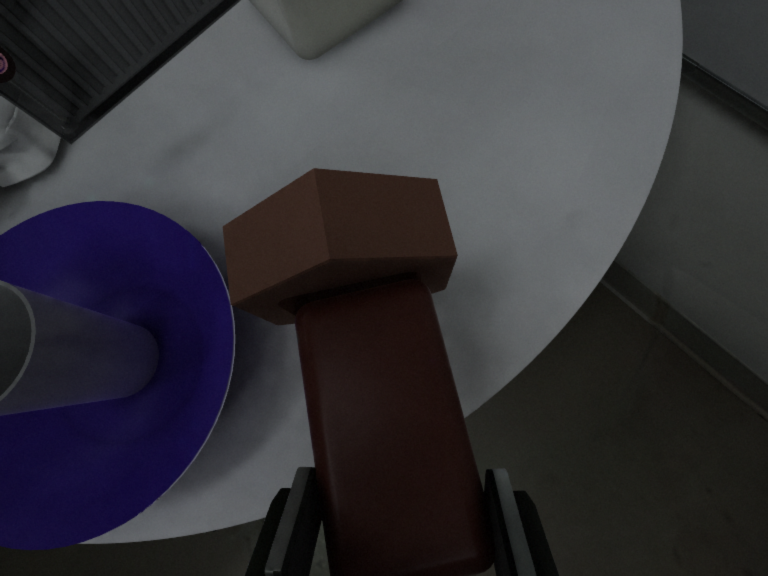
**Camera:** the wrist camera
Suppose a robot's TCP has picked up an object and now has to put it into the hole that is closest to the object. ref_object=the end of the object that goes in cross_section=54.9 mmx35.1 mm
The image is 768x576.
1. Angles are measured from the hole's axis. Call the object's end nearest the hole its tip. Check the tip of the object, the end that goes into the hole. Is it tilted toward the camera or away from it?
Away from it

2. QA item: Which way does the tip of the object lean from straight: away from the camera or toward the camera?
The tip leans 3° away from the camera.

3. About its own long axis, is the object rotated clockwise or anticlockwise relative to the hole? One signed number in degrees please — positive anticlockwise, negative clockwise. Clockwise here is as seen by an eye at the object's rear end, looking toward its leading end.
1

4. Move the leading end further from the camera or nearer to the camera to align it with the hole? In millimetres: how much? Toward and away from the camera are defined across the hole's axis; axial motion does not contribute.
further, 6.0 mm

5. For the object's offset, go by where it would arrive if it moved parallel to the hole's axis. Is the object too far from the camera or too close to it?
Too close to the camera, by 6.0 mm.

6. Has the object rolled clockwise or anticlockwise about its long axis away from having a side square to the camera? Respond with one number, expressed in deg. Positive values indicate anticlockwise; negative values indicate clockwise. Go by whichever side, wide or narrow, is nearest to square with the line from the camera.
5

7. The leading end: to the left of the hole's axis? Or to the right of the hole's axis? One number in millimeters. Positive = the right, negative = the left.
3.9

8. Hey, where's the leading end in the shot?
x=363, y=298

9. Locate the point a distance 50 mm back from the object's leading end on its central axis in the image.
x=387, y=420

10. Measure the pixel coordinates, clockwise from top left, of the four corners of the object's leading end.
x=298, y=302, x=418, y=274, x=419, y=294, x=316, y=318

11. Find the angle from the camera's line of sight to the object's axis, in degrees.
73 degrees

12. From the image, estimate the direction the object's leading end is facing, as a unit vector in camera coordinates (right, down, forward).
[-0.20, -0.93, 0.31]

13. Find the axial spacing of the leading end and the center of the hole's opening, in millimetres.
3.0 mm

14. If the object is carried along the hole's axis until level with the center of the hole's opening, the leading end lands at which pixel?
x=362, y=291

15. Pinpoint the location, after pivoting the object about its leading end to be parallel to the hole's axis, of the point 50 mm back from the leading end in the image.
x=387, y=420
